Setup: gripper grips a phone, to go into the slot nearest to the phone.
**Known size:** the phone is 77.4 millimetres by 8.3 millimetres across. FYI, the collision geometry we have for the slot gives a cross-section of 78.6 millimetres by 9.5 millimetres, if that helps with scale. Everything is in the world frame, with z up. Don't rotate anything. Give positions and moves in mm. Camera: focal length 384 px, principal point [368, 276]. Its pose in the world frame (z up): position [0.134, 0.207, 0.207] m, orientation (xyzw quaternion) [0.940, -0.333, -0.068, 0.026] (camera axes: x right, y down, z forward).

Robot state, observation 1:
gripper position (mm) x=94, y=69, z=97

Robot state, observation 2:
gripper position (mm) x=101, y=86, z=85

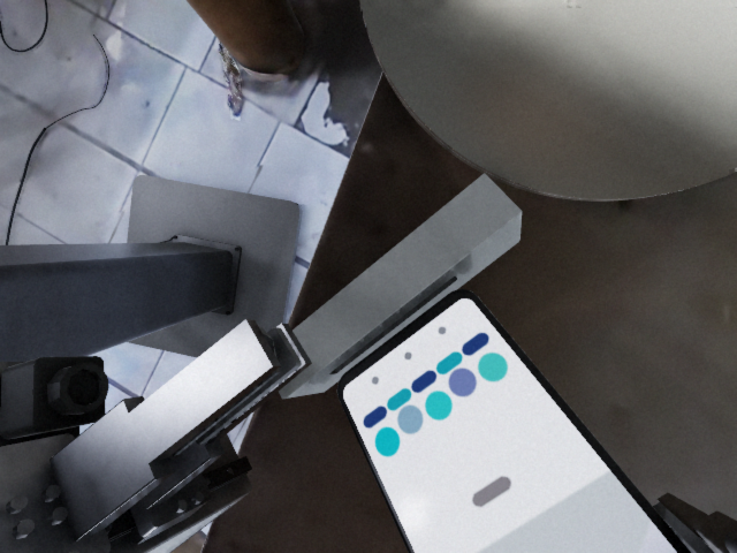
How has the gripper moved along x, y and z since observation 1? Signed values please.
x=7, y=17, z=-12
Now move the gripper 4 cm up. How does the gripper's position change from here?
x=0, y=0, z=40
